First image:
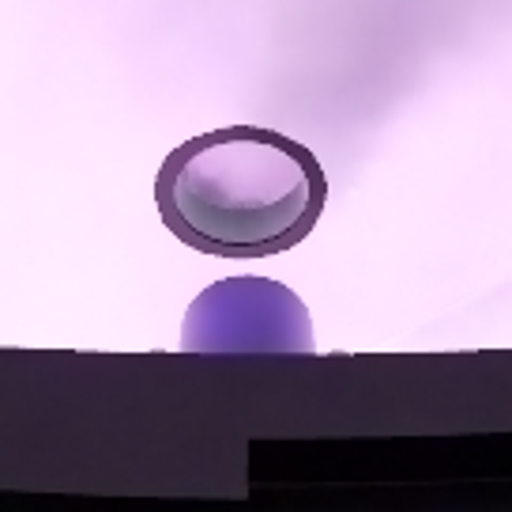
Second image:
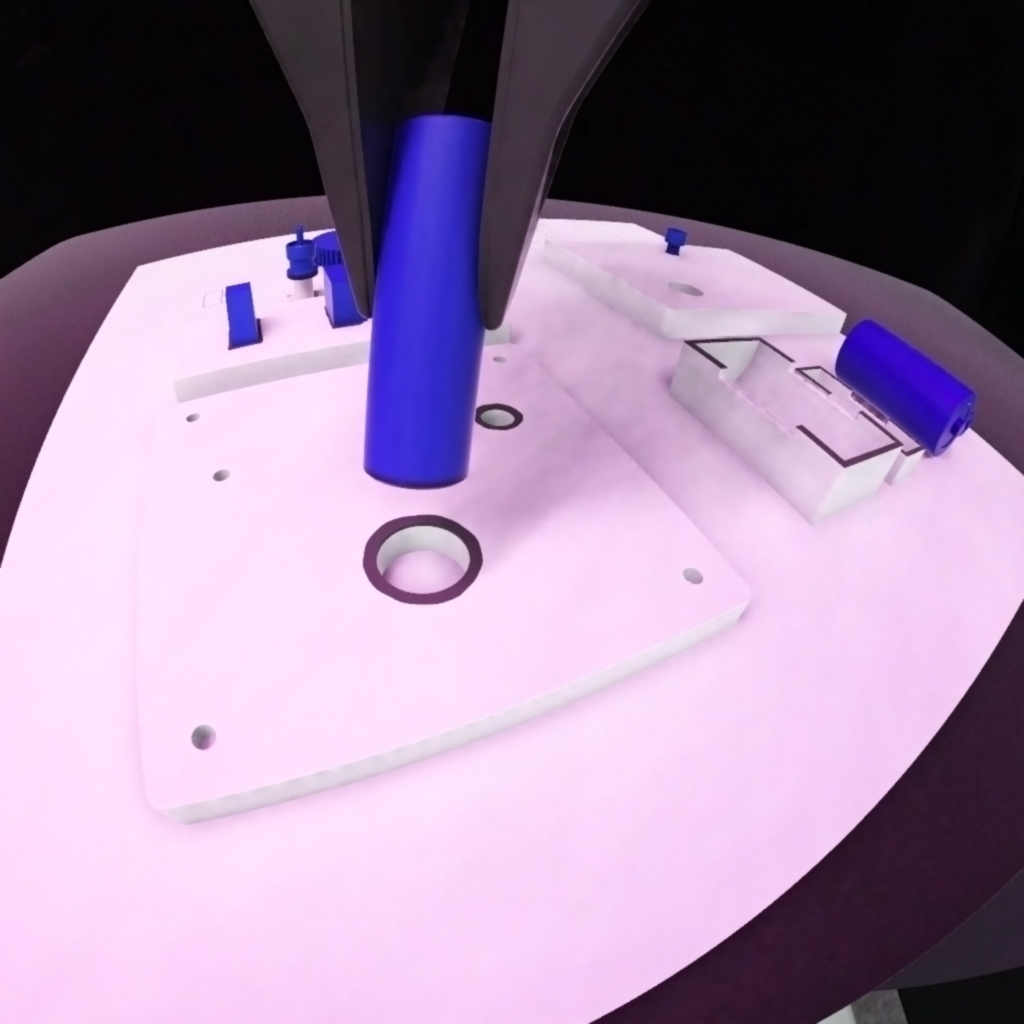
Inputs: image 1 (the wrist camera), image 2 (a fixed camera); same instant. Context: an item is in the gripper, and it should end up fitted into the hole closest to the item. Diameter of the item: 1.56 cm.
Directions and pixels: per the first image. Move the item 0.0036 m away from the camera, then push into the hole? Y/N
No. That move goes the wrong way. Tilt the item's back end 20° away from the camera, pivoting on its leading end. Shift the item 0.0036 m towards the camera. Then guide it straight in.
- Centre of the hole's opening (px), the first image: [241, 195]
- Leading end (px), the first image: [247, 333]
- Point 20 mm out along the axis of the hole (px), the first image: [243, 296]
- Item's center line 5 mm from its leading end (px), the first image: [247, 349]
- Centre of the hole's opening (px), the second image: [423, 556]
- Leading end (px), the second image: [415, 471]
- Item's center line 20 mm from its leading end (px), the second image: [427, 334]
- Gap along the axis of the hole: 0.0227 m
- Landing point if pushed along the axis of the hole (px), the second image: [419, 571]
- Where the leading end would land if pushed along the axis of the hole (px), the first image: [244, 217]
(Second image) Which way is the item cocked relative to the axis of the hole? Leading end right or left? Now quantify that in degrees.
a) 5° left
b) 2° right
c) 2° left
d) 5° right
a
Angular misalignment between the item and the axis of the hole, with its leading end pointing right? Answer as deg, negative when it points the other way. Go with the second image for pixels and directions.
-5
